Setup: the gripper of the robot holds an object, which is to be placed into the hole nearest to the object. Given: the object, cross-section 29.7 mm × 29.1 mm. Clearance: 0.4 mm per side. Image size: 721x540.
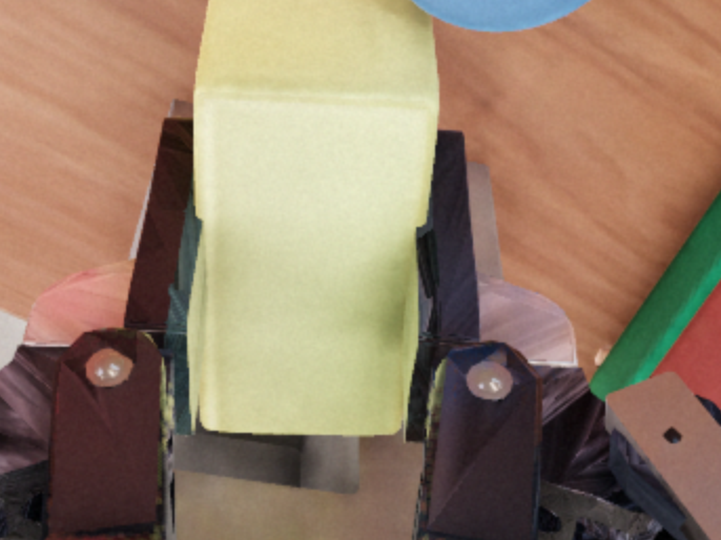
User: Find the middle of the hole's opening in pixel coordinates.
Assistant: (267, 394)

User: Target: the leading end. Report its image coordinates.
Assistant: (304, 359)

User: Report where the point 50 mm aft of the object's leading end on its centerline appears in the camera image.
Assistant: (316, 94)

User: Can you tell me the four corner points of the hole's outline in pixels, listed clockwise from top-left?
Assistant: (183, 300), (357, 331), (359, 496), (161, 467)

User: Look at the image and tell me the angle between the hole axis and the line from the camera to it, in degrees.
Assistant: 37°

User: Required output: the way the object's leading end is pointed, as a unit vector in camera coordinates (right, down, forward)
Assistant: [-0.07, 0.83, 0.55]

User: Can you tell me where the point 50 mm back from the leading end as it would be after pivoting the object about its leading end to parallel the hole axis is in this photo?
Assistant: (406, 129)

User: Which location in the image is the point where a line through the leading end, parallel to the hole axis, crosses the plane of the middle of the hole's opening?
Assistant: (288, 395)

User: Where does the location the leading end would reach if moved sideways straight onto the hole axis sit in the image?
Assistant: (282, 357)

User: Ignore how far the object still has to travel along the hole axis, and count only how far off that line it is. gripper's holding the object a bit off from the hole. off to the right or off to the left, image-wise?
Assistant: to the right

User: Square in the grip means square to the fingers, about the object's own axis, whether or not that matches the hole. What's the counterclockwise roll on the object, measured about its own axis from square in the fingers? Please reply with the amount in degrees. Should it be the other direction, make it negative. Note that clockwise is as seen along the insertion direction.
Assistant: +1

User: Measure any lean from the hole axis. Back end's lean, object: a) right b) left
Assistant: b

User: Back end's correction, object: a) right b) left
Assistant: a

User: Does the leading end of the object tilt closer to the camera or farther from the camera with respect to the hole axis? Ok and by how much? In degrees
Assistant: closer, 1°
